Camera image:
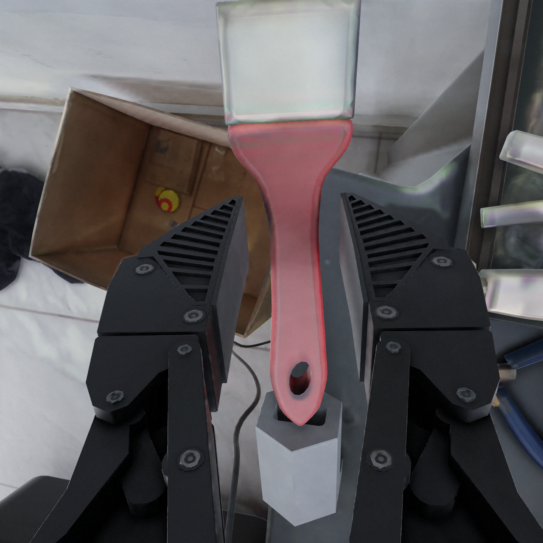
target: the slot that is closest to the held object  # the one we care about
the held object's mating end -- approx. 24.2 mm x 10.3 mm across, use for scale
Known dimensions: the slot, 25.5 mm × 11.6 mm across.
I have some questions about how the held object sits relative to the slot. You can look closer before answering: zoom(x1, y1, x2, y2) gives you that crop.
zoom(170, 240, 450, 520)
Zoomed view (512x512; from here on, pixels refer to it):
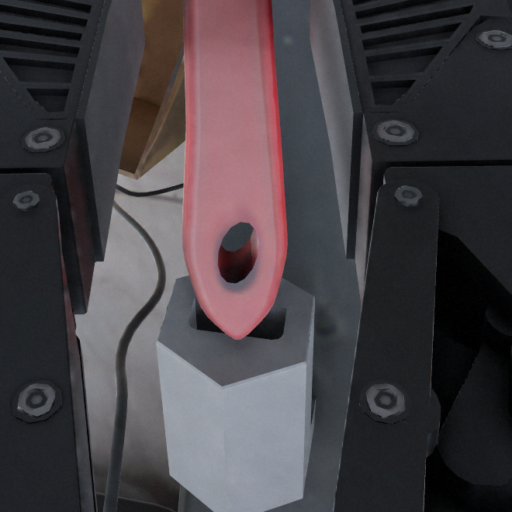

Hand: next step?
Turn the held object 11° clockwise, as seen from its tail end. Shift the held object 0.0116 m away from the viewer. Then guide it straight in.

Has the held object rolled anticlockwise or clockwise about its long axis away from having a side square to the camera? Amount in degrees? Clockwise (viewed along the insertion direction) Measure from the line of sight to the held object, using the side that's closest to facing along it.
0°

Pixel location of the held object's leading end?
(237,327)

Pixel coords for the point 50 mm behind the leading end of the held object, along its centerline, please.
(232,170)

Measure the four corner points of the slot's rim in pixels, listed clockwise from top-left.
(195,295), (287,307), (281,341), (186,328)

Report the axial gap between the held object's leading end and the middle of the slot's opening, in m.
0.0095 m

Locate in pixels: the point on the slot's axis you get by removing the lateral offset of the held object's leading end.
(236,292)

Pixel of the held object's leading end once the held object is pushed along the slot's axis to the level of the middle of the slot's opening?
(238,352)
